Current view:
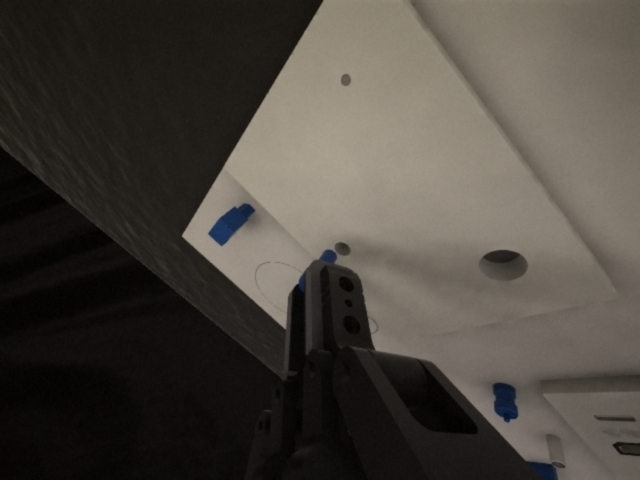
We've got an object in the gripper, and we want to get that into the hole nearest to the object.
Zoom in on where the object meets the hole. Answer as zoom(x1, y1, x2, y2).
zoom(300, 210, 400, 310)
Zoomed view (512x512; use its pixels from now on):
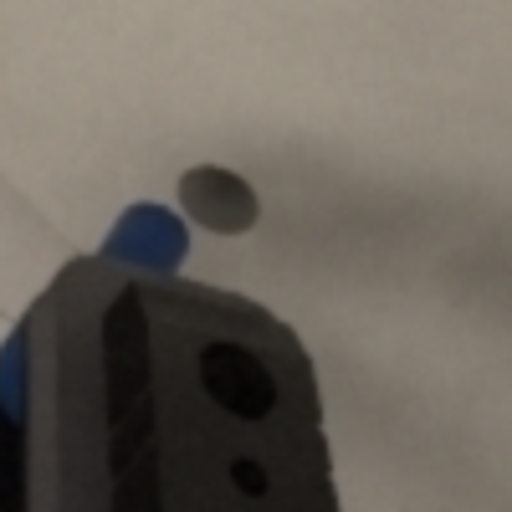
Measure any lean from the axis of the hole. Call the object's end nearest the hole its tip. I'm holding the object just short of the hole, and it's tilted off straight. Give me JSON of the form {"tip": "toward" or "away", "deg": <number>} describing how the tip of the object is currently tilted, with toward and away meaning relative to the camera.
{"tip": "away", "deg": 11}
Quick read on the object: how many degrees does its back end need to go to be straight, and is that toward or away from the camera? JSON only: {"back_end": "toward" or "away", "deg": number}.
{"back_end": "away", "deg": 11}
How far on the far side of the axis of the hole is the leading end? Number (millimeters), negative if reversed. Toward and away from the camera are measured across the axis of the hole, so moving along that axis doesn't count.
0
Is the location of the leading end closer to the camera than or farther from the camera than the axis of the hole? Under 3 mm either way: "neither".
neither
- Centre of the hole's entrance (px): (216, 201)
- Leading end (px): (153, 233)
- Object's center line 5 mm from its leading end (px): (138, 259)
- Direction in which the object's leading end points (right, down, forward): [0.33, -0.45, 0.83]
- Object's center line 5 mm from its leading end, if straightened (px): (134, 265)
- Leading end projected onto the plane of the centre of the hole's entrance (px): (186, 179)
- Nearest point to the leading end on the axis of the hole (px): (186, 256)
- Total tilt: 11°
